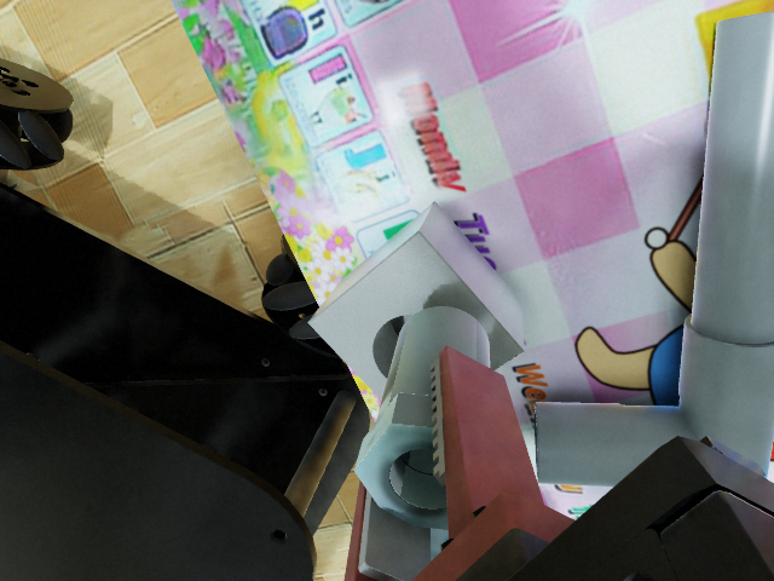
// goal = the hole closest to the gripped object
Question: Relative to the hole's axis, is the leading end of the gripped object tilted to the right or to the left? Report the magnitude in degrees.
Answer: left, 3.4°
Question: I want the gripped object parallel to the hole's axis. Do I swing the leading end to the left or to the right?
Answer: right
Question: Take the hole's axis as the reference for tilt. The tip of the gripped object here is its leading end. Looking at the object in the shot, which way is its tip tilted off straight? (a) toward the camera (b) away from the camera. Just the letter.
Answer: a
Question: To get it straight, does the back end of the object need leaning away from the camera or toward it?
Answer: Toward the camera
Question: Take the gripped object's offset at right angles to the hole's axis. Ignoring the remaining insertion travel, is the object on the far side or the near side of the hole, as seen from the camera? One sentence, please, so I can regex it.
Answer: It is on the near side.
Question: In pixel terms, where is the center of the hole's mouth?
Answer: (414, 353)
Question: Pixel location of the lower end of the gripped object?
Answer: (443, 347)
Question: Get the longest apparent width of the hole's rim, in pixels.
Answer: 86 px
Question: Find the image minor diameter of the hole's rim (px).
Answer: 74 px
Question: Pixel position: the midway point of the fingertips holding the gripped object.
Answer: (431, 417)
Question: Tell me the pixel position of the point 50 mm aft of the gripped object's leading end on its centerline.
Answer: (432, 441)
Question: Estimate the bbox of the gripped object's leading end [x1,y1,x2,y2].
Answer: [398, 306, 489, 385]
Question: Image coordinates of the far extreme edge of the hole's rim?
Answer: (404, 388)
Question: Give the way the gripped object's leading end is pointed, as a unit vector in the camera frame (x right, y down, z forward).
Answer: [0.15, -0.41, 0.90]
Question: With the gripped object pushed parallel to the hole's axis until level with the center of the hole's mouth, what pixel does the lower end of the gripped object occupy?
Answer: (449, 319)
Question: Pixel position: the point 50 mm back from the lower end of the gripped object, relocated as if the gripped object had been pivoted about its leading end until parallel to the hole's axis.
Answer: (423, 434)
